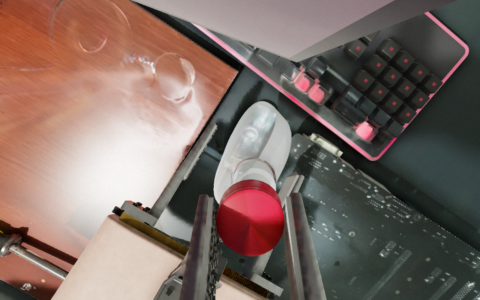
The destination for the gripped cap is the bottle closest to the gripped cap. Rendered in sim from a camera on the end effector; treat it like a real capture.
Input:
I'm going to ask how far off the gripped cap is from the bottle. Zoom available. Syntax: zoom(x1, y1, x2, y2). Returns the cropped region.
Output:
zoom(180, 130, 300, 250)
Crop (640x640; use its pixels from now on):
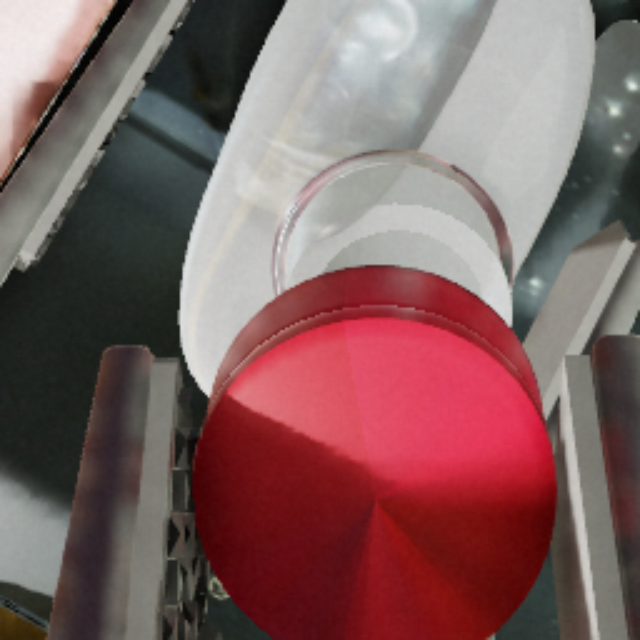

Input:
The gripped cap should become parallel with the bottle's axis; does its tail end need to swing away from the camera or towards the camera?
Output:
away

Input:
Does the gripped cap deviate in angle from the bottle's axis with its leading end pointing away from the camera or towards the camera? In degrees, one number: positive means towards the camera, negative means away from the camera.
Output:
-5

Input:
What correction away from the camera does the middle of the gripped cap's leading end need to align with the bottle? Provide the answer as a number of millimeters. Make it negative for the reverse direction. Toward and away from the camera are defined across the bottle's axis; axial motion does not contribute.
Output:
1

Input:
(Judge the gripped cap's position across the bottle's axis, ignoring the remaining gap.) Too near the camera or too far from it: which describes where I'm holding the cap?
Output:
Too near the camera.

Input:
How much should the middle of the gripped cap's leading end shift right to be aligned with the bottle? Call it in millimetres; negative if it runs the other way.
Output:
3

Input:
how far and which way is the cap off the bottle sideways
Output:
3 mm left

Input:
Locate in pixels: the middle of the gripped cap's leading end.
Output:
(377, 431)

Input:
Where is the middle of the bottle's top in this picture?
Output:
(397, 314)

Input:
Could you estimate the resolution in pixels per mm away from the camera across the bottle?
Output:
8.7

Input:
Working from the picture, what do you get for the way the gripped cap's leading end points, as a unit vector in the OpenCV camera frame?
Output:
[0.04, -0.13, 0.99]

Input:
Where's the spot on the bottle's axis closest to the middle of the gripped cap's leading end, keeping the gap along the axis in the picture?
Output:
(411, 439)

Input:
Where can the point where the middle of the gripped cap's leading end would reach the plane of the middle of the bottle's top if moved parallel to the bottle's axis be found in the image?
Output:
(369, 307)
